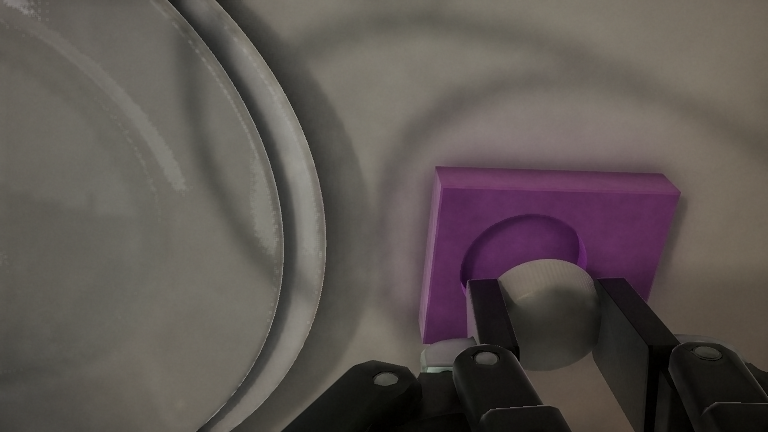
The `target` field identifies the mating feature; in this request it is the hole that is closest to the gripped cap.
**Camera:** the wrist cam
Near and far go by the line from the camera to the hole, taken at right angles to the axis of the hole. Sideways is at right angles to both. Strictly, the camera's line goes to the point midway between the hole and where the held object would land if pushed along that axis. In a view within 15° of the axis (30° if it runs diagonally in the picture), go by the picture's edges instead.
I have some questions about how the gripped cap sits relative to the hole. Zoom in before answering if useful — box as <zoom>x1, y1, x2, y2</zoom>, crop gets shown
<zoom>410, 170, 650, 410</zoom>
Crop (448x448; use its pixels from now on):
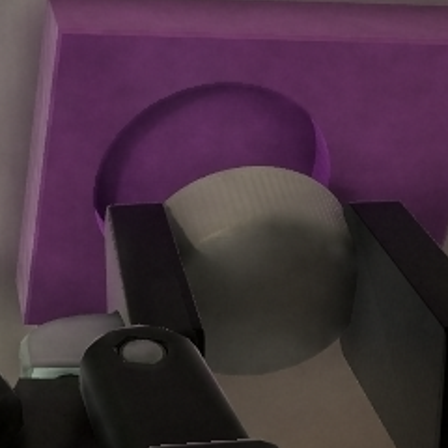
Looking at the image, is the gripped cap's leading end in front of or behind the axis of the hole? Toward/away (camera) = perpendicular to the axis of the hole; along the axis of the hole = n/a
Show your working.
Leading end at (241, 252), hole at (211, 187)
Gap along the axis ≈ 13.2 mm
Pushed straight in, it lands at (217, 197)
Its miss has a component of 11.2 px away from the viewer
Scale that way ≈ 5.68 px/mm
Offset = 11.2 / 5.68 = 2.0 mm
Answer: behind
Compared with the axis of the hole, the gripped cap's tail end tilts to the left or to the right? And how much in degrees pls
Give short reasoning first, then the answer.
Leading end at (241, 252)
10 mm back along its center line: (259, 302)
If it were straight, that would be at (262, 298)
The difference has a component of 3.8 px to the left
At about 7.95 px/mm, that's 3.8 / 7.95 = 0.5 mm
Its tail end leans asin(0.5 / 10) = 3° that way, so its leading end points to the right
Answer: 3° left
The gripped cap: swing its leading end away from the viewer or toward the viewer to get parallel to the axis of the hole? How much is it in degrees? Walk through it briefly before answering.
Leading end at (241, 252)
10 mm back along its center line: (259, 302)
If it were straight, that would be at (262, 298)
The difference has a component of 2.7 px away from the viewer
At about 6.03 px/mm, that's 2.7 / 6.03 = 0.4 mm
Its tail end leans asin(0.4 / 10) = 2° that way, so its leading end points toward the viewer
Answer: 2° away
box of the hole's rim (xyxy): [94, 82, 329, 282]
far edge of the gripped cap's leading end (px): (273, 323)
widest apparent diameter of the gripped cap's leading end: 218 px
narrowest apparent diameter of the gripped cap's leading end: 161 px
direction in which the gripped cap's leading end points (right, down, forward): [-0.04, -0.53, 0.84]
